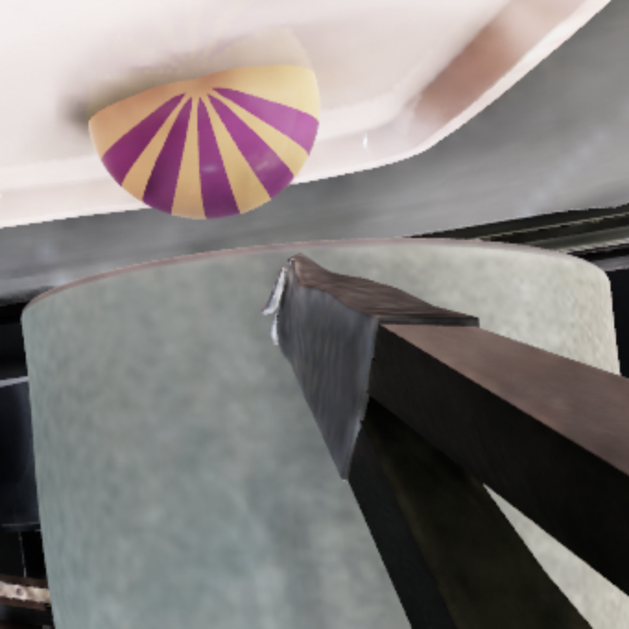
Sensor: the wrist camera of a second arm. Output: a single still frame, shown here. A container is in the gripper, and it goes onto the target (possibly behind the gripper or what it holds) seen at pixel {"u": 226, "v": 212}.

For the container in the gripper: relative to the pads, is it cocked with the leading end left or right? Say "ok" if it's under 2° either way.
Left
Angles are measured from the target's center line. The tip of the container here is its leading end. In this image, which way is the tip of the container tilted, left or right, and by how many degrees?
Right, 7 degrees
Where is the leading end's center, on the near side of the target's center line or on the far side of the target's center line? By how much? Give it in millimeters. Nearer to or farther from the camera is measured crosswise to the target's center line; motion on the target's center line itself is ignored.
Unclear from this view: somewhere between 15 mm to the near side and 4 mm to the near side. A closer look or another angle would help.
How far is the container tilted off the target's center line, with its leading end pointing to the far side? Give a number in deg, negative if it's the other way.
5
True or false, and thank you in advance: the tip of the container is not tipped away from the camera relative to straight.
False
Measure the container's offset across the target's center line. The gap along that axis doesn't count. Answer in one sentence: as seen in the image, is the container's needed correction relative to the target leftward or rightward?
Its needed correction is leftward.
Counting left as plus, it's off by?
-11 mm
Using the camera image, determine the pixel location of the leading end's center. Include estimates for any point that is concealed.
[298, 304]
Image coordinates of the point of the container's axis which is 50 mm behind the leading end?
[325, 543]
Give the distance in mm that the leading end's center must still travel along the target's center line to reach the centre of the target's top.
25 mm
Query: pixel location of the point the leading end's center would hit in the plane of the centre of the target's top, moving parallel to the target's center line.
[272, 197]
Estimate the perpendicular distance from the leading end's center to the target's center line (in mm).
13 mm
